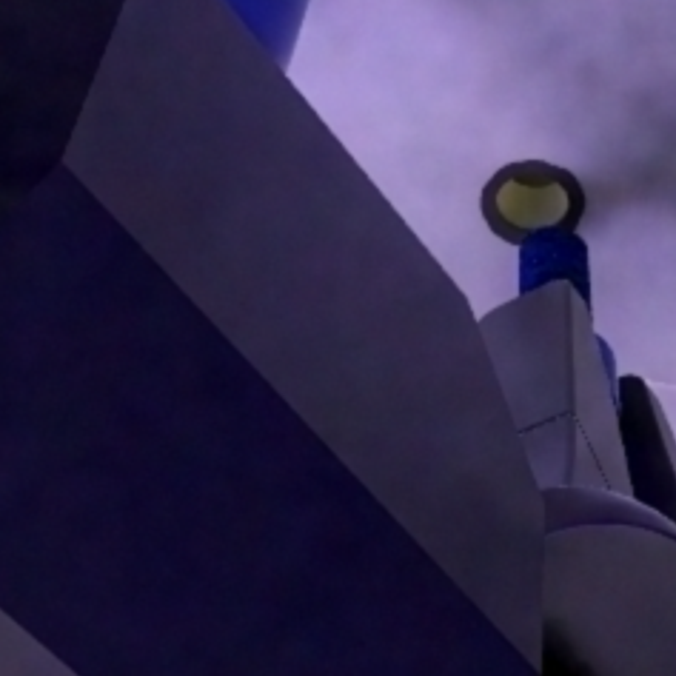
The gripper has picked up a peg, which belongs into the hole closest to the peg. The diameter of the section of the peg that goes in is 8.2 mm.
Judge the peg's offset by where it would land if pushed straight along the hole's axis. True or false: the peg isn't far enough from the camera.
False
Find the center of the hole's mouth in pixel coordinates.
(532, 204)
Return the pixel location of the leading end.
(553, 250)
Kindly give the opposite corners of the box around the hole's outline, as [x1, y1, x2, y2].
[495, 174, 568, 233]
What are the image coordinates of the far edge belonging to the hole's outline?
(530, 233)
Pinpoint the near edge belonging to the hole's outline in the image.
(533, 174)
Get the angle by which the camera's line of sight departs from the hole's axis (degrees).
35 degrees
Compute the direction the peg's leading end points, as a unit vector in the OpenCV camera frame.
[0.04, -0.59, 0.80]
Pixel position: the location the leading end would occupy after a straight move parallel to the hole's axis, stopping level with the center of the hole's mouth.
(554, 224)
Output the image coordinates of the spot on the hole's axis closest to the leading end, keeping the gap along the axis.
(530, 230)
